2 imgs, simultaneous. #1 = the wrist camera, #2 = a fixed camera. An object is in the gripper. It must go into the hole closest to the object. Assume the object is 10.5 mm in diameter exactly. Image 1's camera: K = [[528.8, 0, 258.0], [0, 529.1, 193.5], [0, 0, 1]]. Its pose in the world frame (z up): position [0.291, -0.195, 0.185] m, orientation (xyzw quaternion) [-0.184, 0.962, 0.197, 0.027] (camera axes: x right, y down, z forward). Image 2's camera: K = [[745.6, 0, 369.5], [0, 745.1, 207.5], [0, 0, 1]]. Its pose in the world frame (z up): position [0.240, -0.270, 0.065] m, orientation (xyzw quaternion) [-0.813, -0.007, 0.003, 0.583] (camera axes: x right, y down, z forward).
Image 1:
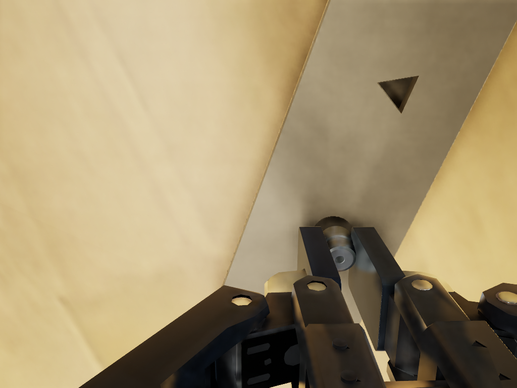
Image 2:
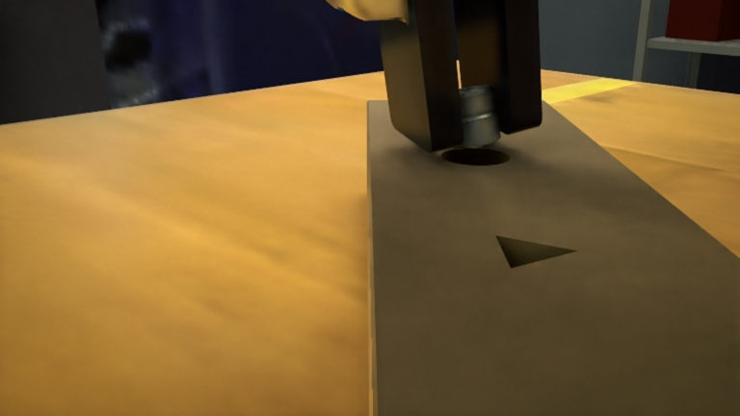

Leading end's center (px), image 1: [334, 238]
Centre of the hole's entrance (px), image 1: [333, 235]
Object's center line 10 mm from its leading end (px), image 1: [339, 257]
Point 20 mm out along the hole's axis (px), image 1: [333, 265]
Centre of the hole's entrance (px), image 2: [475, 156]
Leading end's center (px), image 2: [474, 143]
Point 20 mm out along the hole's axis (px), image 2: [480, 56]
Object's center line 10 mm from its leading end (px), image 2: [466, 93]
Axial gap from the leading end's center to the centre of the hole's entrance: 2.8 mm
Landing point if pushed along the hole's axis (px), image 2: [474, 157]
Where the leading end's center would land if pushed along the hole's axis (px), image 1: [334, 234]

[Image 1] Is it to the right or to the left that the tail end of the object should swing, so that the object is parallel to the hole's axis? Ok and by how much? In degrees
Left, 7.7°

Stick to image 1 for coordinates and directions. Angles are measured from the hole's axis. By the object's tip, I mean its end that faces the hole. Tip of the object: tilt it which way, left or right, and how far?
7.7° to the right

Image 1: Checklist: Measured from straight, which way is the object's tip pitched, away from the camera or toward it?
The tip is pitched 10.3° toward the camera.

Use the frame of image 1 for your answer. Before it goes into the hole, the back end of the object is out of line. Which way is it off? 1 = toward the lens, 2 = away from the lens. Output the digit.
2

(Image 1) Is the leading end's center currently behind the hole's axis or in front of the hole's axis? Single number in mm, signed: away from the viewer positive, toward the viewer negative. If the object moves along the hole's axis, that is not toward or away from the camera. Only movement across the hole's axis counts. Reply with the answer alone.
-0.3
